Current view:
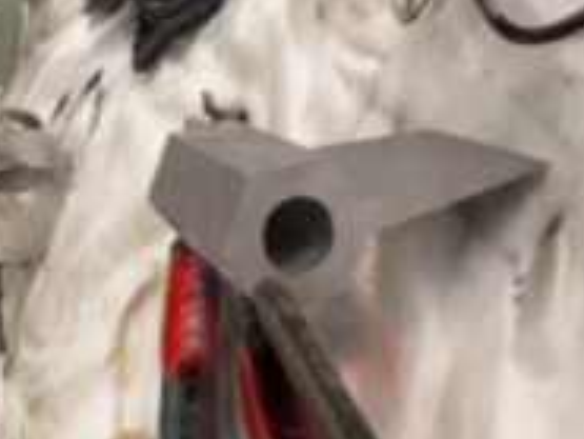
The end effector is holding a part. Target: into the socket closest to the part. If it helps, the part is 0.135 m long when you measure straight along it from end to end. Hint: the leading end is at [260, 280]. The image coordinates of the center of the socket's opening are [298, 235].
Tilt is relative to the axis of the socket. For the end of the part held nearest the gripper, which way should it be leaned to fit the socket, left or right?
right
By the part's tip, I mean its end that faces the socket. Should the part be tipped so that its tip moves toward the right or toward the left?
Its tip should move toward the left.
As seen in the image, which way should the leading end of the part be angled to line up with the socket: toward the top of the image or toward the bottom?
bottom
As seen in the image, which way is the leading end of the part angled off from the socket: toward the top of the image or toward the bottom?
top
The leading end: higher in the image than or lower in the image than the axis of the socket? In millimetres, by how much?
Lower, 5 mm
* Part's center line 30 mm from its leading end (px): [334, 415]
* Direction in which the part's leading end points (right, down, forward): [-0.40, -0.49, 0.78]
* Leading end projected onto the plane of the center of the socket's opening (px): [249, 271]
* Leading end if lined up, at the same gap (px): [311, 243]
